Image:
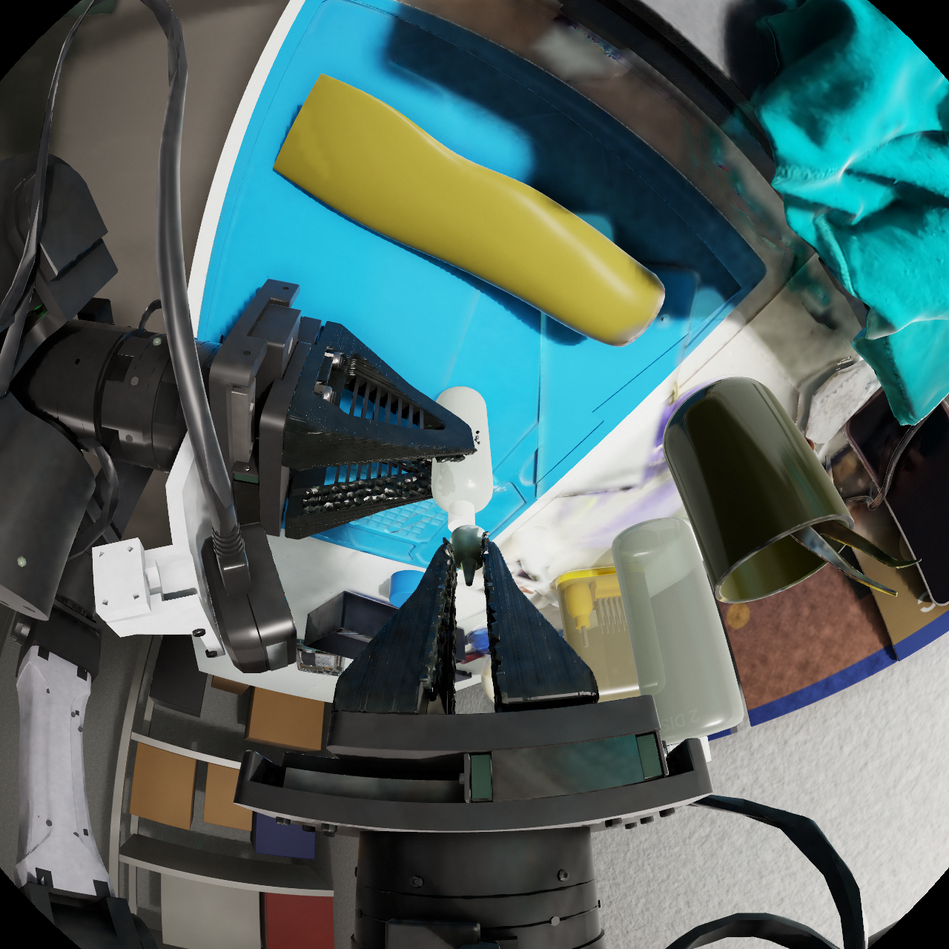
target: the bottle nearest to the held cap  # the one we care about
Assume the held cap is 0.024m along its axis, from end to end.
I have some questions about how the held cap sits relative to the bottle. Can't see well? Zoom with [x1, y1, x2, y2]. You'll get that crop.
[380, 490, 520, 630]
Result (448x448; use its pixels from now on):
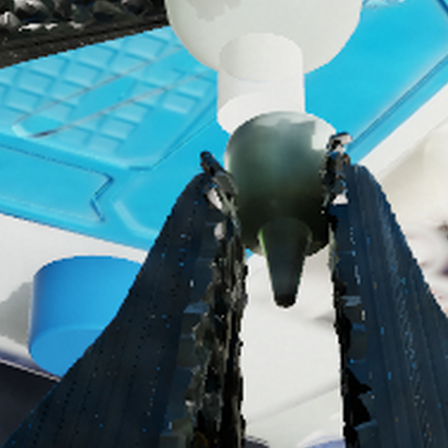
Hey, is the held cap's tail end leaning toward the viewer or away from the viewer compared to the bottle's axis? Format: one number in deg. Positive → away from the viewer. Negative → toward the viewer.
-14.4
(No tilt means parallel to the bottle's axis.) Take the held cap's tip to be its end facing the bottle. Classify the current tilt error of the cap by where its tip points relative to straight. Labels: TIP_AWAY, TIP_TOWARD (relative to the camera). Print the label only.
TIP_AWAY
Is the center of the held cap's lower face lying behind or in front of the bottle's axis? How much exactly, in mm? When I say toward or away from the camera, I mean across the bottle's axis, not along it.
behind, 0.6 mm
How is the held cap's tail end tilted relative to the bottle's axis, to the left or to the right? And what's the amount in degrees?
left, 0.9°
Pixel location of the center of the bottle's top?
(261, 117)
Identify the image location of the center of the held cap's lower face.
(284, 154)
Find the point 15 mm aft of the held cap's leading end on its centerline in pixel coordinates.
(285, 243)
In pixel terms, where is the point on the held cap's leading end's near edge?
(284, 109)
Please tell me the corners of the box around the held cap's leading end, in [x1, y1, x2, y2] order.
[224, 109, 344, 197]
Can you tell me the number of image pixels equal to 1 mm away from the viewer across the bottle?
4.5
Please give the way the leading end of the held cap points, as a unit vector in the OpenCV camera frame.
[-0.02, -0.56, 0.83]
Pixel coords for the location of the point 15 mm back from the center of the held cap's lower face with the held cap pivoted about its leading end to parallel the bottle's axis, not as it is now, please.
(288, 262)
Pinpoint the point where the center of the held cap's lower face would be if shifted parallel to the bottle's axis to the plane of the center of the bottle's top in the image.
(283, 119)
